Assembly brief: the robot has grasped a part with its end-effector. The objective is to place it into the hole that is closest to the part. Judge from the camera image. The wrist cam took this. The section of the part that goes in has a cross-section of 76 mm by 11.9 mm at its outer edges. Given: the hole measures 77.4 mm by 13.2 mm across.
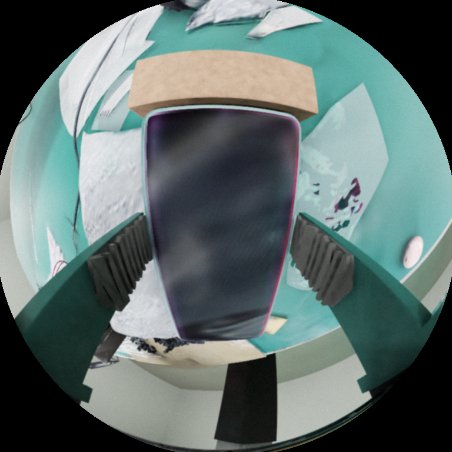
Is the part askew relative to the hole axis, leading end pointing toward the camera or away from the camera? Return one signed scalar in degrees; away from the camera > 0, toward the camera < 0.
-3
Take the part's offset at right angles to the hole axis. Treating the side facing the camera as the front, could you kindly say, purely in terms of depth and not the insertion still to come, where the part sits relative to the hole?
In front of it
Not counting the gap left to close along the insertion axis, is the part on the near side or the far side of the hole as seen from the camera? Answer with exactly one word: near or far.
near
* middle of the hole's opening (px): (223, 108)
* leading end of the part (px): (223, 107)
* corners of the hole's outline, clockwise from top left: (156, 108), (288, 112), (280, 118), (163, 115)
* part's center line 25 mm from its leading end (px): (222, 157)
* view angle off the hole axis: 66°
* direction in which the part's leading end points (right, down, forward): [0.02, -0.93, -0.36]
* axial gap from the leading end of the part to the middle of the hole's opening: 9.0 mm
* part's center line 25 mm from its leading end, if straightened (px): (222, 157)
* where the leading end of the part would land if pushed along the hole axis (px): (223, 92)
